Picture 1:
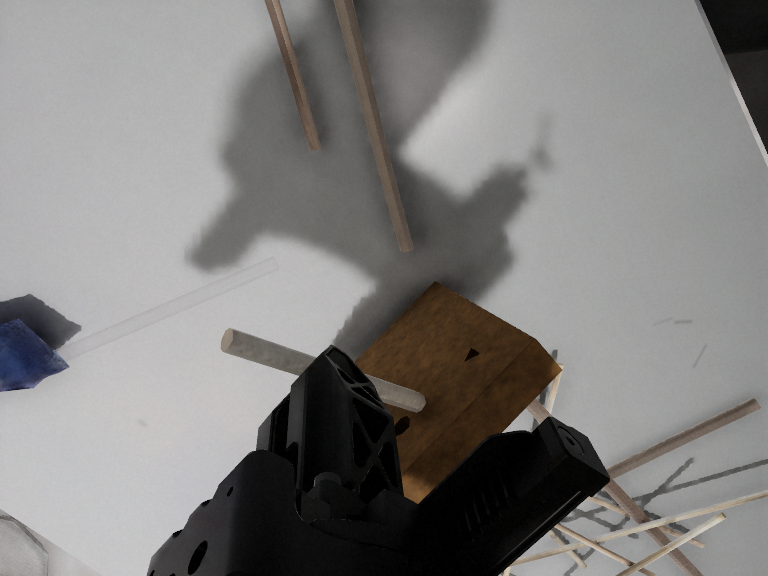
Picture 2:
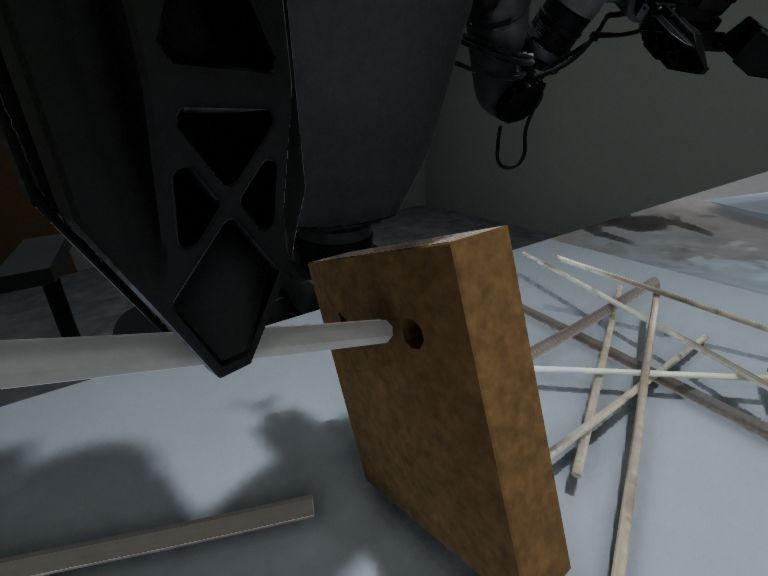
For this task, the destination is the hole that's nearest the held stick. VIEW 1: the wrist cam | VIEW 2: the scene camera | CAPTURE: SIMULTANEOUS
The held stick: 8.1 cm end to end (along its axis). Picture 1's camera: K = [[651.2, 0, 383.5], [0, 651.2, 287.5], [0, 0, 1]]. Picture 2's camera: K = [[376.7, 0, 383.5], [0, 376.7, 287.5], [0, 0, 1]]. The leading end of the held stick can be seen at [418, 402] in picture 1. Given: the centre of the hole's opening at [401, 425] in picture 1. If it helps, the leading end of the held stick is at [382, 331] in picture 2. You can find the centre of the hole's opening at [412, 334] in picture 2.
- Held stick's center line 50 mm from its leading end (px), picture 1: [312, 368]
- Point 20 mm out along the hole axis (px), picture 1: [365, 392]
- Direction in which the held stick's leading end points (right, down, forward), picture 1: [0.69, 0.33, 0.65]
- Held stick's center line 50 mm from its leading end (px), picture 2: [185, 347]
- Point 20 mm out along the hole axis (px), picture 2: [341, 366]
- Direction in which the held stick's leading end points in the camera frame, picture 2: [0.63, 0.04, 0.77]
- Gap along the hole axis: 1.9 mm
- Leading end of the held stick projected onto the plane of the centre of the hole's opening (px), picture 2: [388, 329]
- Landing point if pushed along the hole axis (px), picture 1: [421, 405]

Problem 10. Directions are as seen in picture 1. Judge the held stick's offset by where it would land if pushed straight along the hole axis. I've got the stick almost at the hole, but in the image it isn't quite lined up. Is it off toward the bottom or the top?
top

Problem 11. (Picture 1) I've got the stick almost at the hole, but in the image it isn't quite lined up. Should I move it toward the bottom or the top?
bottom

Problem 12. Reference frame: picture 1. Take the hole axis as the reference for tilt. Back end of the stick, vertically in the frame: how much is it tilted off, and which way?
18°, down

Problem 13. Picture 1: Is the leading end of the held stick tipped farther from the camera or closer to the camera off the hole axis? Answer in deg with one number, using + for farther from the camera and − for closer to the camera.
17

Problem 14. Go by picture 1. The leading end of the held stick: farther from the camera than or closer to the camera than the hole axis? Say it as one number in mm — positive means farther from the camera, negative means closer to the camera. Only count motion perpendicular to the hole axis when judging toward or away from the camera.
-0.9

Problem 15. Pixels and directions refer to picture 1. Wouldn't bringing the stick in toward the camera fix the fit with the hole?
No

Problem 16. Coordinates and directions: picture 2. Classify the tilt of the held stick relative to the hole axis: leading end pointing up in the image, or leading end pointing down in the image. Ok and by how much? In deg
Down, 11°

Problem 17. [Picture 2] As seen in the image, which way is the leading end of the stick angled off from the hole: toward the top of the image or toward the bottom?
bottom

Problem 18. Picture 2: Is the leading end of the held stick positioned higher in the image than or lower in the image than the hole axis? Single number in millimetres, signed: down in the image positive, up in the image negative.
-3.6
